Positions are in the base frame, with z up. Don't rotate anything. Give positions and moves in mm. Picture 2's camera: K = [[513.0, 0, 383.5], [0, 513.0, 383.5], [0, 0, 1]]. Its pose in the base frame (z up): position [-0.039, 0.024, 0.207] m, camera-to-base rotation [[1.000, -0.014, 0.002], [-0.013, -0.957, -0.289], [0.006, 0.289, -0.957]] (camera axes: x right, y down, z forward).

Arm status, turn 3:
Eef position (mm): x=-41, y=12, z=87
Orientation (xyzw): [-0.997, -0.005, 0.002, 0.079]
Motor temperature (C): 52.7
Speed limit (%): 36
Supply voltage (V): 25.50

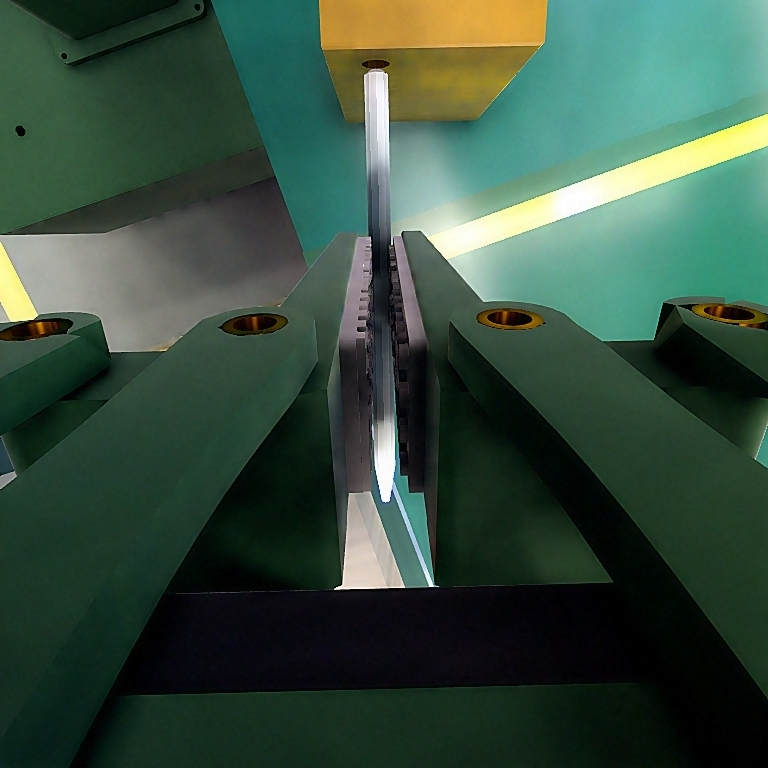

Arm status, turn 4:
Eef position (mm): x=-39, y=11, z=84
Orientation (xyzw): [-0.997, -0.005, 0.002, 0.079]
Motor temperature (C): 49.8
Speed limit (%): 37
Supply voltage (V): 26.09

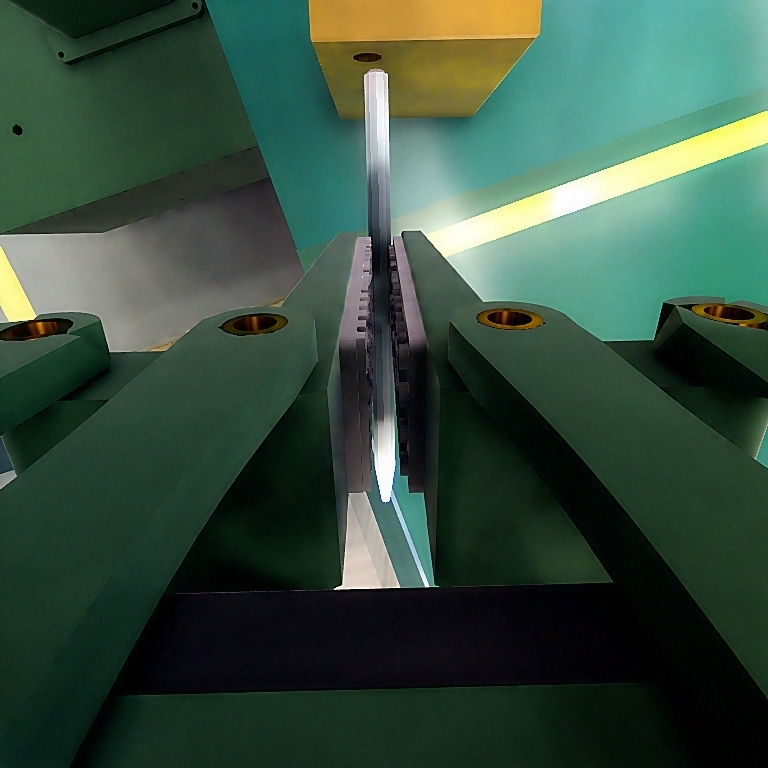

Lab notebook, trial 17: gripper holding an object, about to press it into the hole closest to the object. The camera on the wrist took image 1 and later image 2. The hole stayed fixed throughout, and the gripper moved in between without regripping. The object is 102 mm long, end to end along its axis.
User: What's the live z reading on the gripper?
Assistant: 84 mm
